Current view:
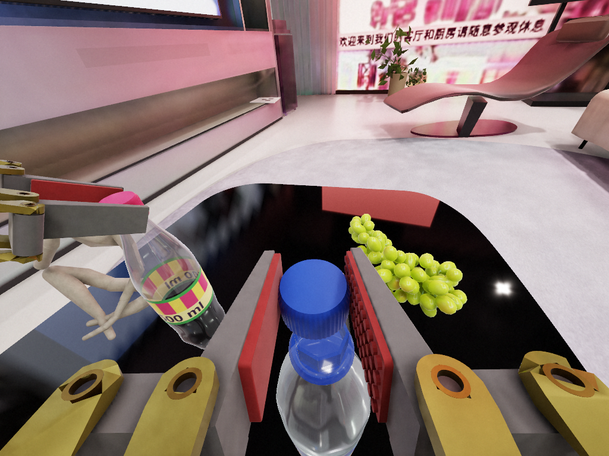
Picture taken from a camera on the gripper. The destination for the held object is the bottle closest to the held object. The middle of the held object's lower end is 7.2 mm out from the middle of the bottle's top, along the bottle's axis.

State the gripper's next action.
Move the held object 2.0 mm right and 7.7 mm toward the camera. Then guide it straight on.
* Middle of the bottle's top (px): [320, 330]
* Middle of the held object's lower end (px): [314, 305]
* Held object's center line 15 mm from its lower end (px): [313, 285]
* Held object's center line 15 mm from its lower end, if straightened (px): [313, 285]
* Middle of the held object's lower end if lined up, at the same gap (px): [320, 322]
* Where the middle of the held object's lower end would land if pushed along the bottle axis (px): [315, 314]
